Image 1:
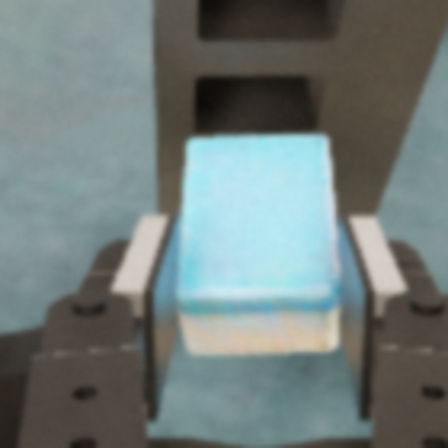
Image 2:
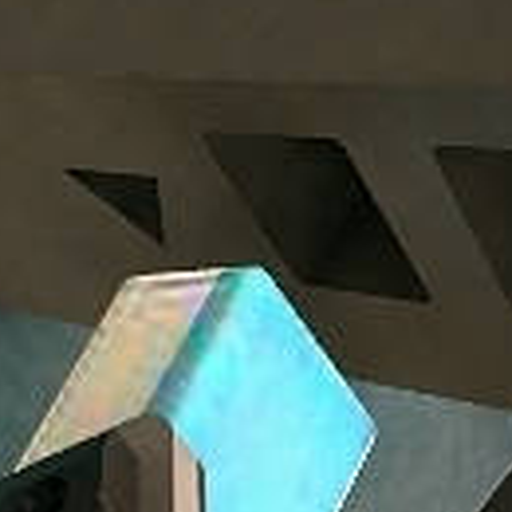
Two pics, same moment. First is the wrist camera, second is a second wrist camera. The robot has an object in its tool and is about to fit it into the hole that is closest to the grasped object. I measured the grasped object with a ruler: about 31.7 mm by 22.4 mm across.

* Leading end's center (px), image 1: x=259, y=165
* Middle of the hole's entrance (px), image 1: x=258, y=105
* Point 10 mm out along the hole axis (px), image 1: x=261, y=137
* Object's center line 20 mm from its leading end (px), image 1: x=259, y=235
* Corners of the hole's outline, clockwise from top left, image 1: x=195, y=75, x=328, y=75, x=315, y=132, x=193, y=133
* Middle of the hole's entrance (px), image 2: x=317, y=219
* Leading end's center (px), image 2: x=256, y=349
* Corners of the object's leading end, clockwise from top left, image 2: x=125, y=270, x=264, y=257, x=385, y=428, x=250, y=425
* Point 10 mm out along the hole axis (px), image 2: x=280, y=281
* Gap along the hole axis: 21.4 mm
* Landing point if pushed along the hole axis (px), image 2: x=337, y=212
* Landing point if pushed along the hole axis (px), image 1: x=252, y=95

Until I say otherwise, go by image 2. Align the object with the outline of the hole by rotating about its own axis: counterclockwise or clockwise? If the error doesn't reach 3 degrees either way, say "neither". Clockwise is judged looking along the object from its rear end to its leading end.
Clockwise

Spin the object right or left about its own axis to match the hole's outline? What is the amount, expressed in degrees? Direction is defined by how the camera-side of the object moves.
7 degrees right

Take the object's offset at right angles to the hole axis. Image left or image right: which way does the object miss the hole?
Image right

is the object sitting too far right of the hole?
yes

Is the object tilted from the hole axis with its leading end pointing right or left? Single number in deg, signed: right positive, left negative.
-2

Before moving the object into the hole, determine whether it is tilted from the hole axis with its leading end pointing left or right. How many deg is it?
2 degrees left

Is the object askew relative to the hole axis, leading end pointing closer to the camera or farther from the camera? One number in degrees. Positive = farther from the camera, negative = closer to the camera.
+8

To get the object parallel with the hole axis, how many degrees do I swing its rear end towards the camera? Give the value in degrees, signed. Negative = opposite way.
-8

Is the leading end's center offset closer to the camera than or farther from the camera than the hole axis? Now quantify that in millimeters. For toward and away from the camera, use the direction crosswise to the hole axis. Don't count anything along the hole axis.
4.2 mm closer

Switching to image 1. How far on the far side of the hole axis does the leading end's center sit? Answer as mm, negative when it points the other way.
-4.3
